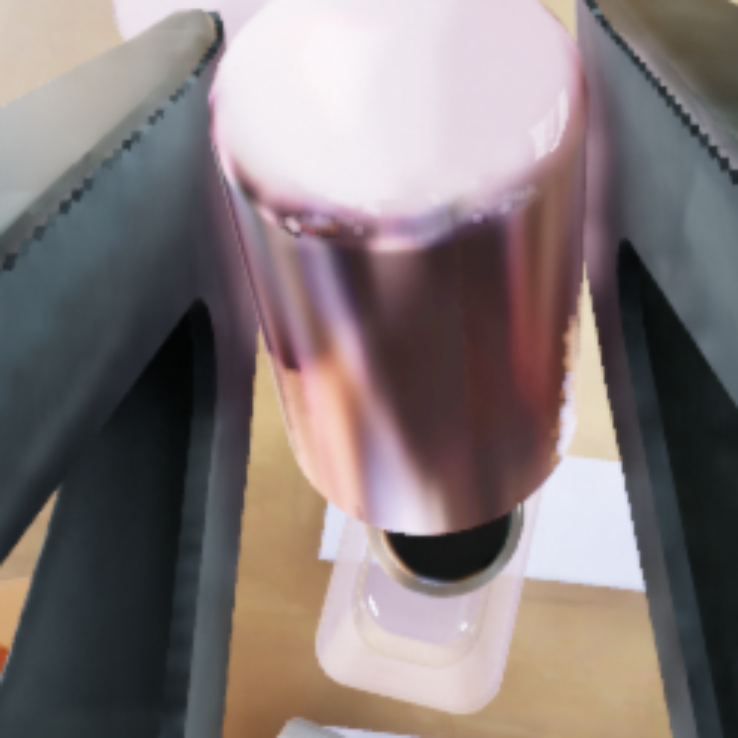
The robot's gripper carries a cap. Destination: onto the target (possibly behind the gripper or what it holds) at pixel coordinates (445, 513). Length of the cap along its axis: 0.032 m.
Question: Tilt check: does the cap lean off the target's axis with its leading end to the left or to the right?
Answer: Right
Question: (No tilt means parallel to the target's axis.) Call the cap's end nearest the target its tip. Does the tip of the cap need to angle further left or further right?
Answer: Further left
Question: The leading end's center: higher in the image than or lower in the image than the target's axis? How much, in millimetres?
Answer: Higher, 7 mm
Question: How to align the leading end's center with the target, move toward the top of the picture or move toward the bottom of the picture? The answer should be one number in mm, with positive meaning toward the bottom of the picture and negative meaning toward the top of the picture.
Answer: 7
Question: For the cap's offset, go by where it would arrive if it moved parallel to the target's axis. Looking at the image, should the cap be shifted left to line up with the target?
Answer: No
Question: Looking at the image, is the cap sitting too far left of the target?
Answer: Yes
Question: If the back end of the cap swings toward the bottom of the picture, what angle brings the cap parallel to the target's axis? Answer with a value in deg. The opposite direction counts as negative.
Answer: 26.8
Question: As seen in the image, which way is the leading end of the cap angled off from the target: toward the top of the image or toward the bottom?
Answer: bottom
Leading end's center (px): (432, 397)
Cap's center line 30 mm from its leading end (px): (396, 73)
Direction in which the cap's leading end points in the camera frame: [0.03, 0.71, 0.70]
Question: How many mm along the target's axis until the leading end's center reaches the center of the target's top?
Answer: Can't tell exactly from nearly end-on: probably 25 to 38 mm. A side view would settle it.
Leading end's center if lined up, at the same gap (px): (449, 515)
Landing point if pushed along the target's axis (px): (433, 426)
